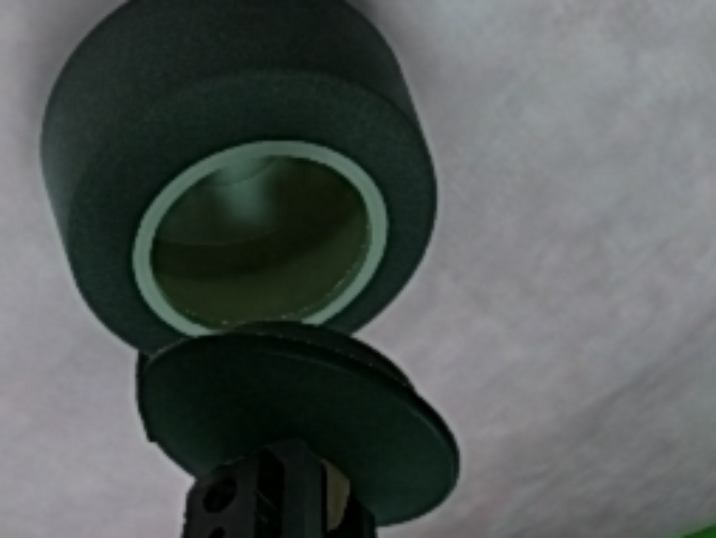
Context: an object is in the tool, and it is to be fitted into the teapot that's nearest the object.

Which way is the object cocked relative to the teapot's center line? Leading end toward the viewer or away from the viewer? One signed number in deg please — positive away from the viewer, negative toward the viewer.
-1

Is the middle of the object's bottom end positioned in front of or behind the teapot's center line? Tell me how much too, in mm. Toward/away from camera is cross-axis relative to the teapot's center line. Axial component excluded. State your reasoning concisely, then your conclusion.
Leading end at [310, 391], teapot at [263, 251]
Gap along the axis ≈ 42.2 mm
Pushed straight in, it lands at [263, 252]
Its miss has a component of 0.4 px away from the viewer
Scale that way ≈ 3.38 px/mm
Offset = 0.4 / 3.38 = 0.1 mm
Answer: Behind, 0.1 mm

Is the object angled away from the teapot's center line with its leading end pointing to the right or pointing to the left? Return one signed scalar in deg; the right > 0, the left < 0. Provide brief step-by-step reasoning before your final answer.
Leading end at [310, 391]
10 mm back along its center line: [296, 435]
If it were straight, that would be at [324, 431]
The difference has a component of 27.3 px to the left
At about 5.53 px/mm, that's 27.3 / 5.53 = 4.9 mm
Its back end leans asin(4.9 / 10) = 29° that way, so its leading end points to the right
Answer: 29
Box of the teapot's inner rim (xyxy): [150, 156, 372, 333]
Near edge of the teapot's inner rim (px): [234, 162]
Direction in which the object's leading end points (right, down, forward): [0.25, -0.64, 0.73]
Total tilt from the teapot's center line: 30°
